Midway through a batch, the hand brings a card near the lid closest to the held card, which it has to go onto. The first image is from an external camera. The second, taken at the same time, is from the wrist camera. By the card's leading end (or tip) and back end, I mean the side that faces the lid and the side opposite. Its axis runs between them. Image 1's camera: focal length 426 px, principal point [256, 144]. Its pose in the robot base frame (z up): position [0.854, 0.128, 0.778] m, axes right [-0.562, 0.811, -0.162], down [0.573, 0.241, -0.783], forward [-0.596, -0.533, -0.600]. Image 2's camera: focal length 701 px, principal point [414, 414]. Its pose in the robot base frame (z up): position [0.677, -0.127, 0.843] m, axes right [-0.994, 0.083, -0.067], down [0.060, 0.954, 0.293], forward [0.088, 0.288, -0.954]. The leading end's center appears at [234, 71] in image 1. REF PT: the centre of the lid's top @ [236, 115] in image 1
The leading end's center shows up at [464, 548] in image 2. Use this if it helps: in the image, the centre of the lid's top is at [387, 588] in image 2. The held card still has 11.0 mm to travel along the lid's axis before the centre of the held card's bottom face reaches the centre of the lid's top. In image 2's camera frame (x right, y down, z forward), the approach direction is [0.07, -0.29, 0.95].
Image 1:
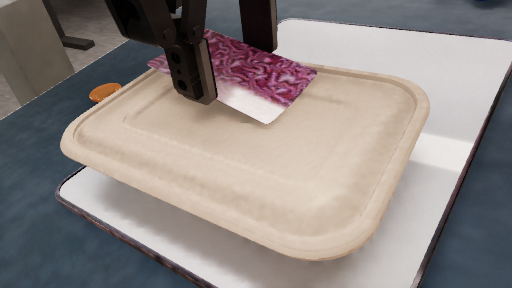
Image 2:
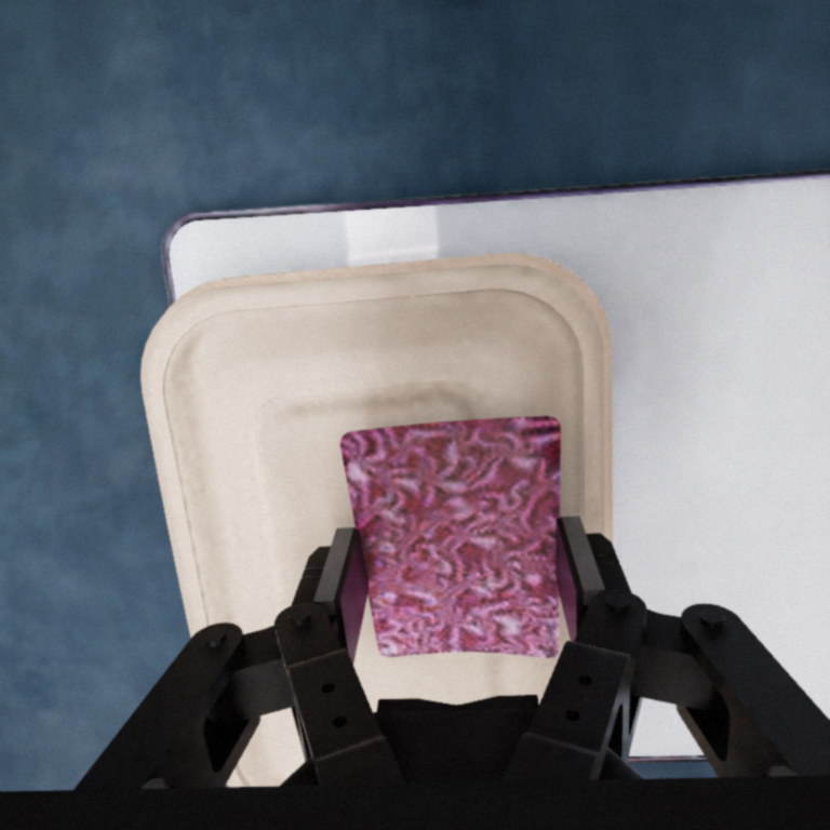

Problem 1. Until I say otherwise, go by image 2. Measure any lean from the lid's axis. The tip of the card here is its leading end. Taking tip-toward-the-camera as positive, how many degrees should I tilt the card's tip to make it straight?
-14.0 degrees

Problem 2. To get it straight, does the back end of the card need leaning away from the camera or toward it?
Toward the camera

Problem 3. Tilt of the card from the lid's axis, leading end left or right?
left

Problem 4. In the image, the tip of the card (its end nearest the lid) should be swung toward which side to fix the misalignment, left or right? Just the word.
right

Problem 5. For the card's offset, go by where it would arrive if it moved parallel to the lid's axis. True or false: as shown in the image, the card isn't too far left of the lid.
True

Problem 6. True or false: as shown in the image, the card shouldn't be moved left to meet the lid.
False

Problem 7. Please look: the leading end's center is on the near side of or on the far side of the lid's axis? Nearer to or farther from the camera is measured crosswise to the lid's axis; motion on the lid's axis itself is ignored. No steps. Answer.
near side

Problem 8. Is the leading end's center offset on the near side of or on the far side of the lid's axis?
near side
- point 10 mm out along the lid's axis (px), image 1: [233, 100]
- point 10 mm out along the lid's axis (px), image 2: [383, 605]
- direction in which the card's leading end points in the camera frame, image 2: [0.03, -0.52, 0.85]
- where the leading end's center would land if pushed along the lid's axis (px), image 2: [464, 531]
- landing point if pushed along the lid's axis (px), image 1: [237, 87]

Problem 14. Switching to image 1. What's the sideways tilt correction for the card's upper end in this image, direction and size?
Left, 10.8°

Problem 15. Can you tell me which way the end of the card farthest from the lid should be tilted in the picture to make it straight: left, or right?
Left
